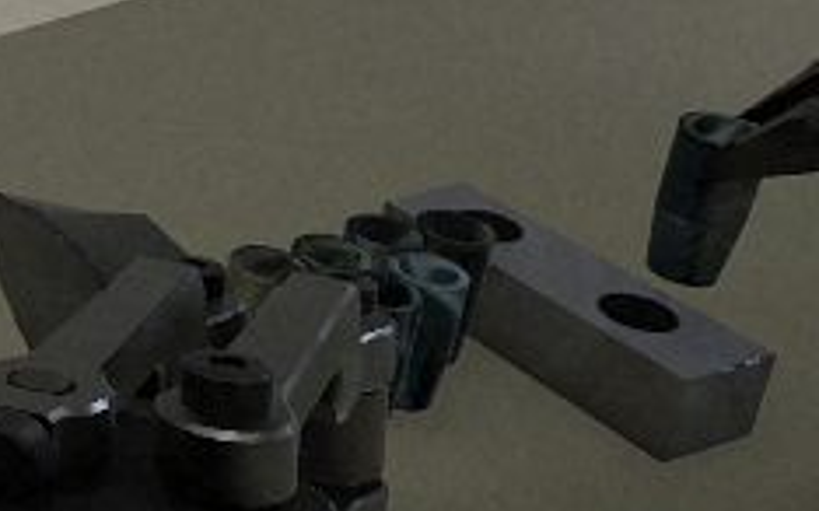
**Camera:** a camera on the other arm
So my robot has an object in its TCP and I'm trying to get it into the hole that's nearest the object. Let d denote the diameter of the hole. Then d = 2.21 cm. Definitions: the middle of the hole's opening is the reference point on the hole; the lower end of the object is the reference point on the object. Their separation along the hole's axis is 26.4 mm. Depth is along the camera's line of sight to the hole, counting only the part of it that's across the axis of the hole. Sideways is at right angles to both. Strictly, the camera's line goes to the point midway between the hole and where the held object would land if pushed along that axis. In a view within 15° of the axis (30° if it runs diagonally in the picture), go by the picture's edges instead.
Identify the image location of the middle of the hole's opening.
(638, 312)

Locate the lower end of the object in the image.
(681, 270)

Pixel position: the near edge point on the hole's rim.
(633, 328)

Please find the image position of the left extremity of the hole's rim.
(598, 301)

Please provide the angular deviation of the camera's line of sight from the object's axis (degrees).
61°

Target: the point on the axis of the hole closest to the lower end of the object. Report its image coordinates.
(657, 246)

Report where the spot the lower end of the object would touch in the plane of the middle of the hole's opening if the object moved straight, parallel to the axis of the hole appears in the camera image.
(660, 337)

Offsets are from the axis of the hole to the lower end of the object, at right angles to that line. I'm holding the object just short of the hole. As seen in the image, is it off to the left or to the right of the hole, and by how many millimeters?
To the right, 8 mm

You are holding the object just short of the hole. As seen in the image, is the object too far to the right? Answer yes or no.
Yes

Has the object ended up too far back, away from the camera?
No

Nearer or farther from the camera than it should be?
nearer

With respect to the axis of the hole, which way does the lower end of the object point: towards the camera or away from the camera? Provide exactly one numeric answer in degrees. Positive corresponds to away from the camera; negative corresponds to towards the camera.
1
